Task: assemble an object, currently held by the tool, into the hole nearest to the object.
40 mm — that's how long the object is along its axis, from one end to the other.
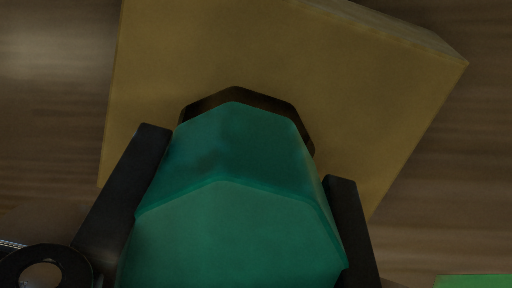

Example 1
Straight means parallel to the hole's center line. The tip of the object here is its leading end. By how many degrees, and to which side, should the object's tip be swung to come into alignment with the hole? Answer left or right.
3 degrees, right

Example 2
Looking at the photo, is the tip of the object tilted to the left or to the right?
To the left.

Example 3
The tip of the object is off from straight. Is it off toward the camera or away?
away

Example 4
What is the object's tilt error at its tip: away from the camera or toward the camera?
The tip is off by 8° away from the camera.

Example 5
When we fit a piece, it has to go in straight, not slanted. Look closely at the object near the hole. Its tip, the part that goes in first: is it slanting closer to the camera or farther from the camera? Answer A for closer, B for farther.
B
